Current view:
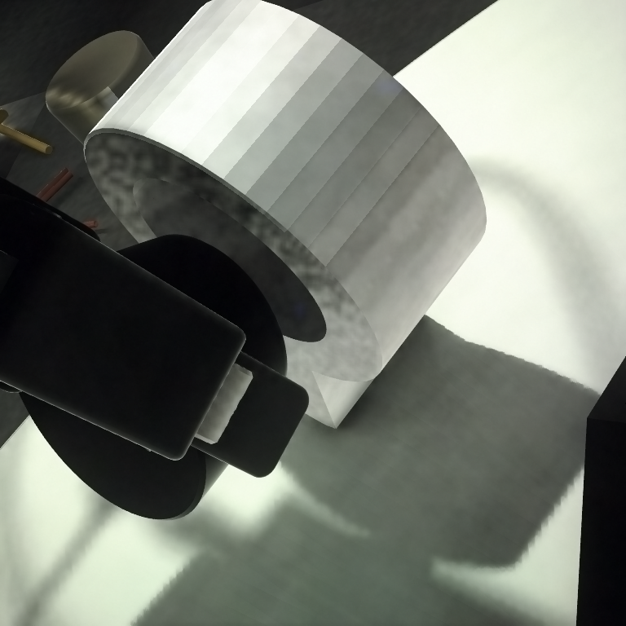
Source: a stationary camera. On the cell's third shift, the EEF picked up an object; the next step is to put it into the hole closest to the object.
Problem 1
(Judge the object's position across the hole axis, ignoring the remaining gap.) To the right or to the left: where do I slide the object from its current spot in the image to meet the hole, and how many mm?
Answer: To the left, 6.0 mm
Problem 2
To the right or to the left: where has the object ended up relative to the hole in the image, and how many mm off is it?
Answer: To the right, 6.0 mm
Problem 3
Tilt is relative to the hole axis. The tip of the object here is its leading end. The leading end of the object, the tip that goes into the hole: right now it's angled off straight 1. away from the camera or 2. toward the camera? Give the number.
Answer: 1
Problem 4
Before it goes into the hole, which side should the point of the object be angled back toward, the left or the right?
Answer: It should be angled back toward the left.
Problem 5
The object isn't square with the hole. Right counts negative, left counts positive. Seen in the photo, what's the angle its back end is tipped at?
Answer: 12°
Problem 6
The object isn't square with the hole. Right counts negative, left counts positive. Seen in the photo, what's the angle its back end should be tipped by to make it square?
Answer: -12°
